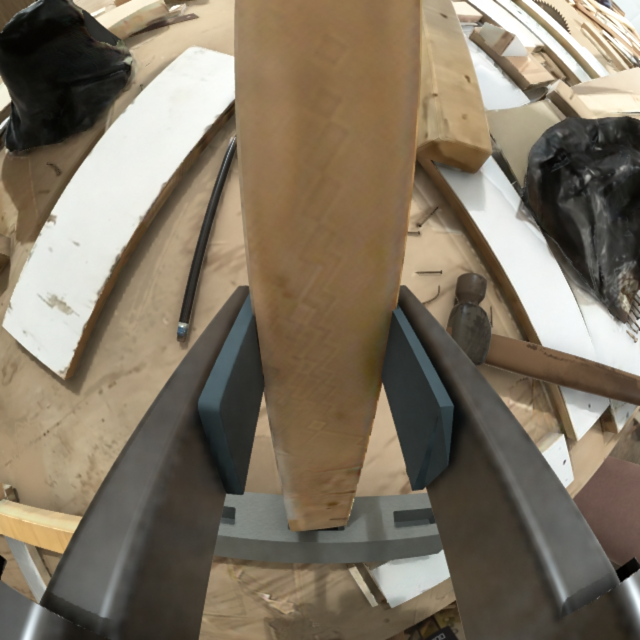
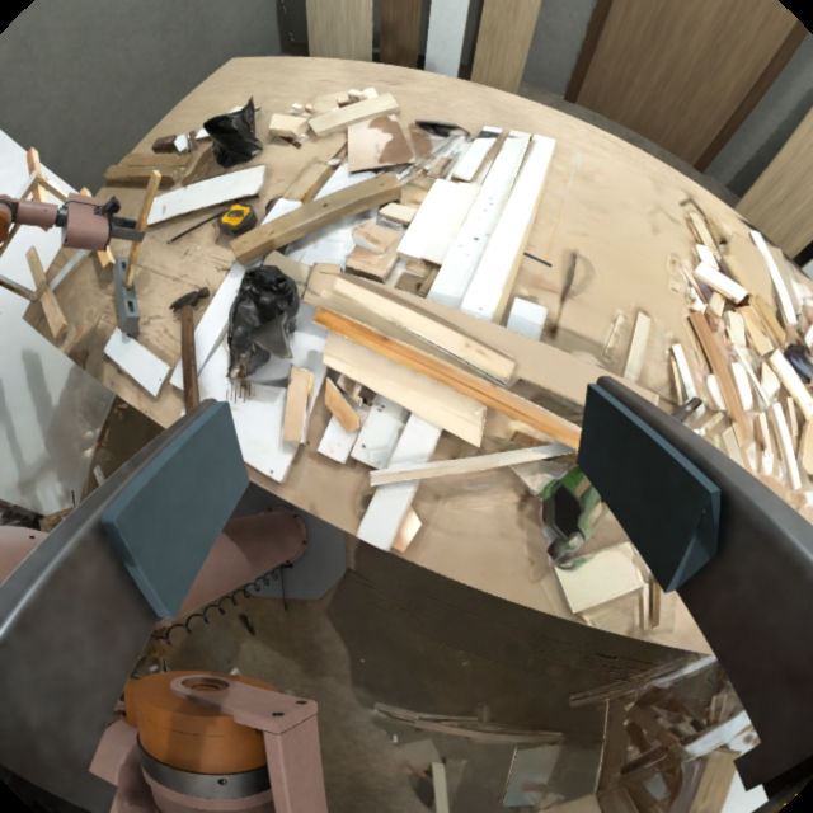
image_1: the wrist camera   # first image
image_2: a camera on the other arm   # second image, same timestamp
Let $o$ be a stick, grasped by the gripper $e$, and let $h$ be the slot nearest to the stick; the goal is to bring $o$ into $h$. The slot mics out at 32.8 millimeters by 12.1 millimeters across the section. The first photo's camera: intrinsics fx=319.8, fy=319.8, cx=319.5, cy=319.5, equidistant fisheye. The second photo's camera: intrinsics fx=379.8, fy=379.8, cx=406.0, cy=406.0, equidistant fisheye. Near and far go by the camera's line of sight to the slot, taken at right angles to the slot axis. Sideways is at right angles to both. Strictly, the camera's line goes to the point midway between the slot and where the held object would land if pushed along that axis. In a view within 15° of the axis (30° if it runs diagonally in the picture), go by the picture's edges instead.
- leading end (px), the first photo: [317, 520]
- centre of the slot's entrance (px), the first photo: [316, 521]
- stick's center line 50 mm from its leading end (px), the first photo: [318, 487]
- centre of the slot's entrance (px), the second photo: [127, 285]
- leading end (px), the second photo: [127, 283]
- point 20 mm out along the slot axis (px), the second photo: [129, 278]
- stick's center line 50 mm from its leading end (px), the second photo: [131, 265]
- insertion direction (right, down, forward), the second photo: [-0.70, 0.51, 0.49]
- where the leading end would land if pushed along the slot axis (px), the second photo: [126, 285]
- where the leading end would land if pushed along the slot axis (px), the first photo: [316, 524]
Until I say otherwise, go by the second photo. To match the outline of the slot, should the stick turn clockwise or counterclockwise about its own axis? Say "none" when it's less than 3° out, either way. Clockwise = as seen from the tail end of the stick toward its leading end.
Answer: clockwise
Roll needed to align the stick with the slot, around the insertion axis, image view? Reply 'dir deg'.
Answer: cw 7
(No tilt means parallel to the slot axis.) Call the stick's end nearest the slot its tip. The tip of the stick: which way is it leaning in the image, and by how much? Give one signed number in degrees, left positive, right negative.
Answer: -8°
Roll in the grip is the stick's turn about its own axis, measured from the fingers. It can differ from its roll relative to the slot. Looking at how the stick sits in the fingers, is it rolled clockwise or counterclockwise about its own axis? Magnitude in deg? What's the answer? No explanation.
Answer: counterclockwise, 7°
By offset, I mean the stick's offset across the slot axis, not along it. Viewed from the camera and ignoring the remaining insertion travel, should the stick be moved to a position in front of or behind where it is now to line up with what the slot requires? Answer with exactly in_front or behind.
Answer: behind
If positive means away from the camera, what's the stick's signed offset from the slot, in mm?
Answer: -1 mm
